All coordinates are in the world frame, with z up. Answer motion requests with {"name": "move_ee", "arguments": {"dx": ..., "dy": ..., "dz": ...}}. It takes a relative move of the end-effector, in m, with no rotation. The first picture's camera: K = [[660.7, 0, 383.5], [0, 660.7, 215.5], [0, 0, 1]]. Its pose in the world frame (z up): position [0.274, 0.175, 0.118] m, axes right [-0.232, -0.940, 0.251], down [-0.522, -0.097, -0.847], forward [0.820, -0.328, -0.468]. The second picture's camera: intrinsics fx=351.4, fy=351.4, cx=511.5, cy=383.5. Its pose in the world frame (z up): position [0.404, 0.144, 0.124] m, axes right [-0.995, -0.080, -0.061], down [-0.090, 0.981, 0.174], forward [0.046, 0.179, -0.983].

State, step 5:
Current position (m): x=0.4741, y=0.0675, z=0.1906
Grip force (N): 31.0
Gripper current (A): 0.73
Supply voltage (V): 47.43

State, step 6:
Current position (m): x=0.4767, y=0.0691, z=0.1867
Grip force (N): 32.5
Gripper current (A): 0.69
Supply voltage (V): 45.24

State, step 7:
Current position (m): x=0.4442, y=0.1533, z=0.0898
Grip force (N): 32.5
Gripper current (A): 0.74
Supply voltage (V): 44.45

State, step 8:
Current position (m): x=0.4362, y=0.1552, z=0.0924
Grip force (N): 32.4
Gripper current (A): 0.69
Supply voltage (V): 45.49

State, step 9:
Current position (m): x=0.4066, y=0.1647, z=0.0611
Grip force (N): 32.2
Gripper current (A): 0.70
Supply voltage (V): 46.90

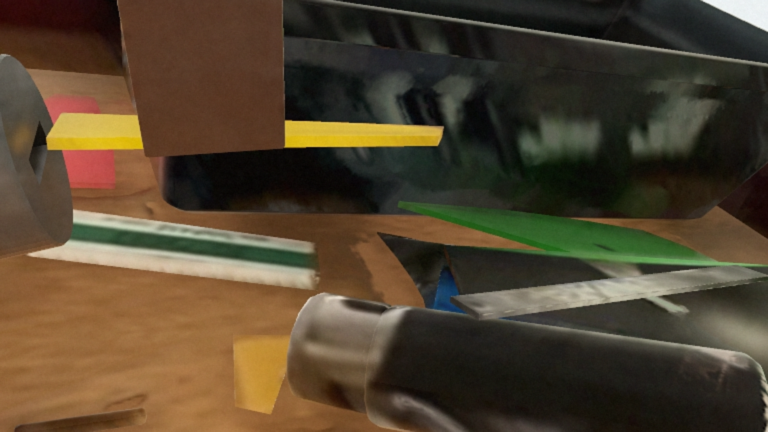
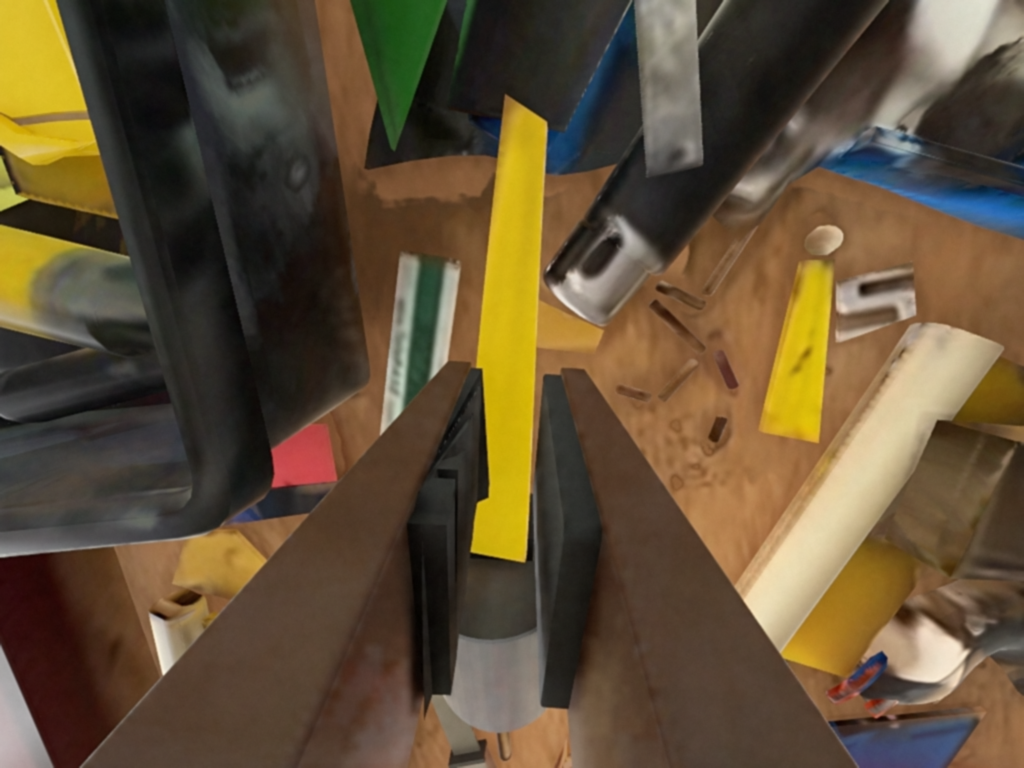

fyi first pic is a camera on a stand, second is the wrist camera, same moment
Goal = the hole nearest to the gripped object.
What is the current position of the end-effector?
x=0.4066, y=0.1647, z=0.0611
